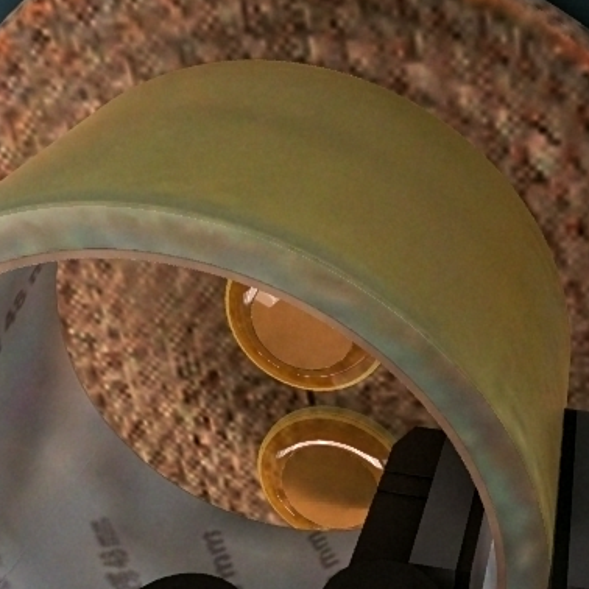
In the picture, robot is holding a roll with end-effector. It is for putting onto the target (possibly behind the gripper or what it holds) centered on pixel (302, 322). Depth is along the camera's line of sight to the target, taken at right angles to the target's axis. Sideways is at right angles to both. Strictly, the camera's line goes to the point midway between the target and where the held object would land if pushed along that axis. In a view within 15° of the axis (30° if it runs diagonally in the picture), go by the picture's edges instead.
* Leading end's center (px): x=289, y=340
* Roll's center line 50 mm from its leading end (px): x=180, y=541
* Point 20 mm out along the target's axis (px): x=261, y=379
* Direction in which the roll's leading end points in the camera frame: [0.14, -0.50, 0.85]
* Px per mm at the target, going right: 5.9
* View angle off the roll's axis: 33.4 deg
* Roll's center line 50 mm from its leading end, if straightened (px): x=154, y=528
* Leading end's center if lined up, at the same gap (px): x=278, y=356
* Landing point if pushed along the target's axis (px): x=313, y=306
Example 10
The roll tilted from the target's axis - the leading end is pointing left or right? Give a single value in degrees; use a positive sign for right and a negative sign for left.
-3.8
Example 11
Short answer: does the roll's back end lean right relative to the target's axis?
Yes
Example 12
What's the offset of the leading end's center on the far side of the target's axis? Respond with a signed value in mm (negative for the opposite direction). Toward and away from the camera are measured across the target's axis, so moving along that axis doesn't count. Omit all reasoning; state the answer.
-3.9
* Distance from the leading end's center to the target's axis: 3.9 mm
